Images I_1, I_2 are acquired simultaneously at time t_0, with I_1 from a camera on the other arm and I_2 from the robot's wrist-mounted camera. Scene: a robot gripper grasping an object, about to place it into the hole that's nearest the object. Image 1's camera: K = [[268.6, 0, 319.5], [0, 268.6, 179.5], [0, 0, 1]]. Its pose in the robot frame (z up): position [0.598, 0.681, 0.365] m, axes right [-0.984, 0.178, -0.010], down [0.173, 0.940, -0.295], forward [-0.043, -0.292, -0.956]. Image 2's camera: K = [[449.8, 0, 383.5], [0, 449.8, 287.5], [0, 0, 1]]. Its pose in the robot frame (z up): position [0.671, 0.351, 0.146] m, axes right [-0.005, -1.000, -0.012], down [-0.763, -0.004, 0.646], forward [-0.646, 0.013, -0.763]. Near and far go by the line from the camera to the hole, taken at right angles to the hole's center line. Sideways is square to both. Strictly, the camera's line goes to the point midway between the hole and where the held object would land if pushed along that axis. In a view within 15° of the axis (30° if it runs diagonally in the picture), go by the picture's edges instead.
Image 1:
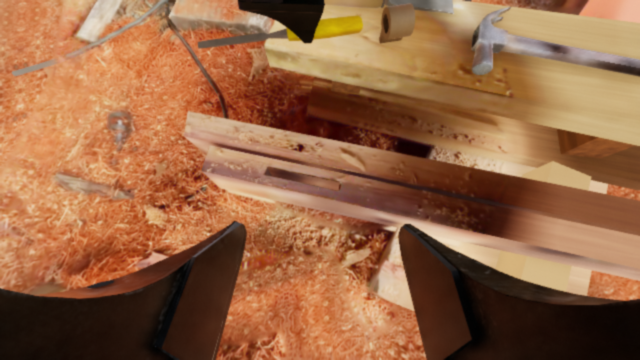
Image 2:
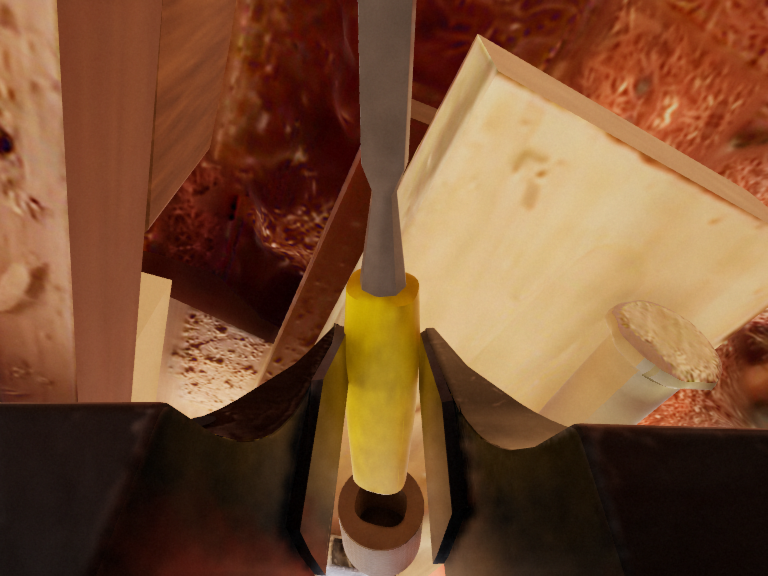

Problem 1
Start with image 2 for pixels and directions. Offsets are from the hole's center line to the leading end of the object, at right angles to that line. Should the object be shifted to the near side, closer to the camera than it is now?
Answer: No
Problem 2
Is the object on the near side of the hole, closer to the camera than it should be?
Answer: Yes
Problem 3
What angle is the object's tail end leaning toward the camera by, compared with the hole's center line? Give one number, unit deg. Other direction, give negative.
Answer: 0
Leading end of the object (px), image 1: (362, 23)
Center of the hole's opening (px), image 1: (385, 23)
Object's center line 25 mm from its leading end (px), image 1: (345, 26)
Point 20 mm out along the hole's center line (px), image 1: (373, 25)
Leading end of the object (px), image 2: (379, 478)
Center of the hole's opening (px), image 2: (380, 503)
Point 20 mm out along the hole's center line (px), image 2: (380, 484)
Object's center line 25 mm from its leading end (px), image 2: (380, 448)
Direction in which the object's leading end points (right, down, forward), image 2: [-0.01, 0.76, 0.65]
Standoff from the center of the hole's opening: 0.0381 m
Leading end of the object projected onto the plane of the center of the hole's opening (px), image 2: (380, 516)
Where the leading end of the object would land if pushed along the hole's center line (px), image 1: (386, 20)
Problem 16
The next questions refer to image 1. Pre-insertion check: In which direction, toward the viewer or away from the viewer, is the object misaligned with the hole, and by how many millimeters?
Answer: Toward the viewer, 4.4 mm
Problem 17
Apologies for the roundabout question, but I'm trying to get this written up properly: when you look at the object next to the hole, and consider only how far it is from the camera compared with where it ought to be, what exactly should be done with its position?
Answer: Move it farther from the camera
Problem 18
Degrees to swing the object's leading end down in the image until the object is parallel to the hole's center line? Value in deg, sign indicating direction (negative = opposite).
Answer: -1
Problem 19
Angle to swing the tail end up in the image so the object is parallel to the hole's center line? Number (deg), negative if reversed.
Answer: -1
